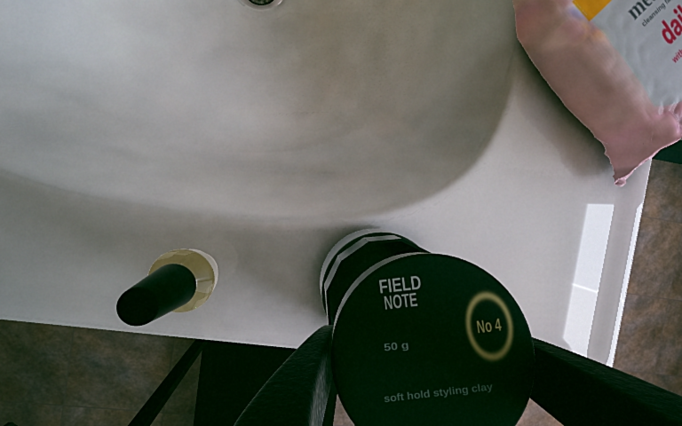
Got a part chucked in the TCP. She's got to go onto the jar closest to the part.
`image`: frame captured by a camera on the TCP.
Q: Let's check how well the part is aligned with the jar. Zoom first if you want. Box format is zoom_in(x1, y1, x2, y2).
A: zoom_in(190, 116, 500, 426)
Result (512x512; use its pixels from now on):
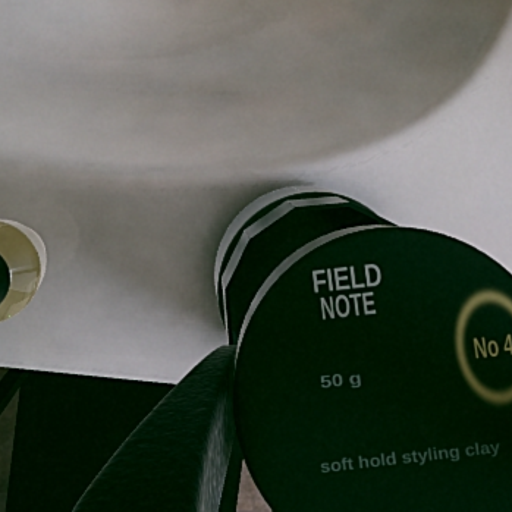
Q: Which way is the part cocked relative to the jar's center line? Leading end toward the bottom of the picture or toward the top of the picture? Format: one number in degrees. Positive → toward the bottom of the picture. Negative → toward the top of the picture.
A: 9
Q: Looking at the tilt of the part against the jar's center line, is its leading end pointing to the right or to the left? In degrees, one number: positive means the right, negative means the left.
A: 6
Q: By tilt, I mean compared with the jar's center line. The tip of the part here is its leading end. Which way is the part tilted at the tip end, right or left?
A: Right
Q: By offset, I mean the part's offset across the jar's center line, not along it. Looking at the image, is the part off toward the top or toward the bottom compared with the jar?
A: It's off toward the bottom of the image.
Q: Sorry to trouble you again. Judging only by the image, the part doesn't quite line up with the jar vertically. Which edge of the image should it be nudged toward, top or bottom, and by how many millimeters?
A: Top, 6.2 mm
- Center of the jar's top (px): (329, 307)
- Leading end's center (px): (379, 370)
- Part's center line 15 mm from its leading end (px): (396, 390)
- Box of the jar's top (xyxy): [225, 202, 429, 410]
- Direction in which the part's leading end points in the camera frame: [0.00, 0.11, 0.99]
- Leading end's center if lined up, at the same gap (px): (360, 346)
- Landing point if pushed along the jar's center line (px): (344, 326)
